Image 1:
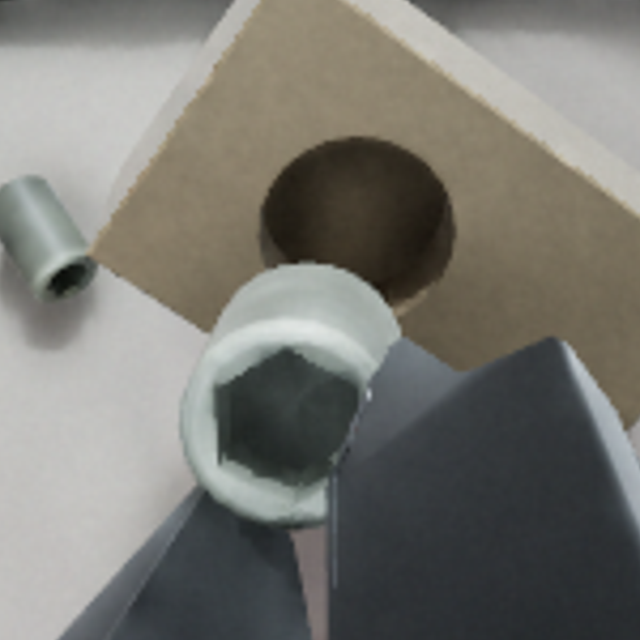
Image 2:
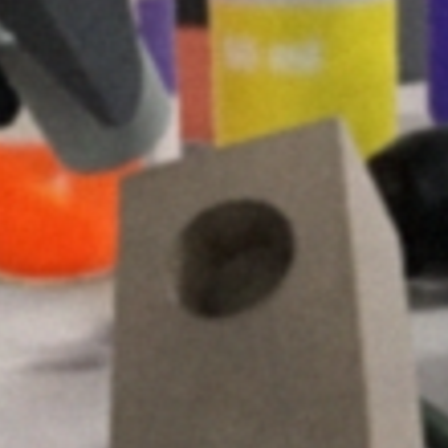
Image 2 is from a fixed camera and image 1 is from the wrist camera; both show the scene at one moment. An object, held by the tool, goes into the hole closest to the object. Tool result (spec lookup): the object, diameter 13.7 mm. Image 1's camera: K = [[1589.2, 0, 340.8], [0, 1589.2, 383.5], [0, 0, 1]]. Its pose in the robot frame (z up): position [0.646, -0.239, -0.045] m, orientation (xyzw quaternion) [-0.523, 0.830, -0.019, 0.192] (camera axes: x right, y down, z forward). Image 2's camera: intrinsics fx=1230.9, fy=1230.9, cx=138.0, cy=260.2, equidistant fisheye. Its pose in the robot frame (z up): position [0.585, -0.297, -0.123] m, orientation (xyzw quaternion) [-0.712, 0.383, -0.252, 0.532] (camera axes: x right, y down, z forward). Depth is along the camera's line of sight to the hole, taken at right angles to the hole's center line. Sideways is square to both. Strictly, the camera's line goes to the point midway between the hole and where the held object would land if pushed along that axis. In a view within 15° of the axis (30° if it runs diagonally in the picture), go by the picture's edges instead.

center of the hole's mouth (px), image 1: (356, 233)
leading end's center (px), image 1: (308, 354)
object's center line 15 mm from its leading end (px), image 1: (291, 418)
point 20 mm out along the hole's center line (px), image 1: (365, 315)
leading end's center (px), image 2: (115, 132)
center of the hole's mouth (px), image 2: (228, 256)
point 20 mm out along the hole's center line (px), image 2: (159, 155)
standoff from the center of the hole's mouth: 22.9 mm
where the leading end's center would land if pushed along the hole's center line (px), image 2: (196, 248)
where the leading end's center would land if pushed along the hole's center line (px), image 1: (307, 255)
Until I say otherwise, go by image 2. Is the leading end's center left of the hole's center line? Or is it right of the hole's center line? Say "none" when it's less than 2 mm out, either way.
left
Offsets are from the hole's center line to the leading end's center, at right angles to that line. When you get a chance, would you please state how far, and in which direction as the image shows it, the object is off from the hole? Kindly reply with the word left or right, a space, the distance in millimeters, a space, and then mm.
left 2.6 mm
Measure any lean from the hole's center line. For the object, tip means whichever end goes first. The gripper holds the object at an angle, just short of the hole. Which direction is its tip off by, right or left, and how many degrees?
Left, 5 degrees
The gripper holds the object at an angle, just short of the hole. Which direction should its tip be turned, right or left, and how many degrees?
Right, 5 degrees
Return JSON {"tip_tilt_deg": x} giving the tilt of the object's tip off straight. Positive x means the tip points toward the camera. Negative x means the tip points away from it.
{"tip_tilt_deg": 5}
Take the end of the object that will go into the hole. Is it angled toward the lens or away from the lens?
Toward the lens
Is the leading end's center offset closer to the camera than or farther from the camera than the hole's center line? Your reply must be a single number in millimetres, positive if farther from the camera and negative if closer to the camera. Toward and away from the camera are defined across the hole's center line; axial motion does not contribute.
3.8
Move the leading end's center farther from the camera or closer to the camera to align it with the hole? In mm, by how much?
closer, 3.8 mm
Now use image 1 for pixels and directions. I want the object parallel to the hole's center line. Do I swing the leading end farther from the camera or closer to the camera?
closer
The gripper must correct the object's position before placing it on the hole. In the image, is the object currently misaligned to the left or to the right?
To the left
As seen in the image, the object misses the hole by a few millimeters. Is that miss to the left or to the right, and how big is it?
To the left, 4.3 mm
